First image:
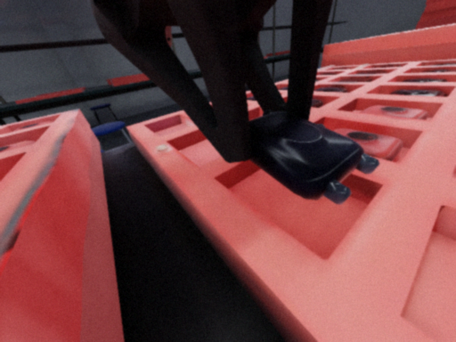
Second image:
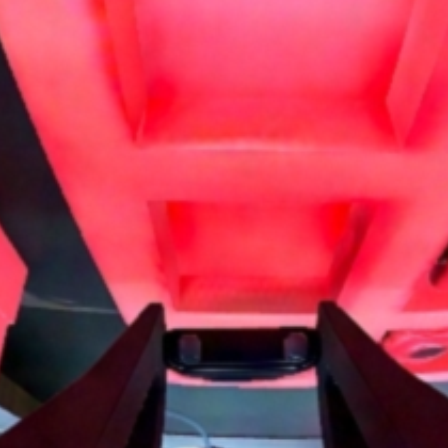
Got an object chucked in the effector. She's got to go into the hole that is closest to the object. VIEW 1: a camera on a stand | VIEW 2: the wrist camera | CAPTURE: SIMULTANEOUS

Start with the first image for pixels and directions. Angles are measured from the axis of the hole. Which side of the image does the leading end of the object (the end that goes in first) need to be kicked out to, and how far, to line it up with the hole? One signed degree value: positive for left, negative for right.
-12°

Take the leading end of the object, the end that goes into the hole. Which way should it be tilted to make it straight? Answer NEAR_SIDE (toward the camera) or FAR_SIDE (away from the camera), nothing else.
NEAR_SIDE

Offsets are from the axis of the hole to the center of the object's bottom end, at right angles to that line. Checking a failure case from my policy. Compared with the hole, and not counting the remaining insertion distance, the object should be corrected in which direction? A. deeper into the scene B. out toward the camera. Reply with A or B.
A
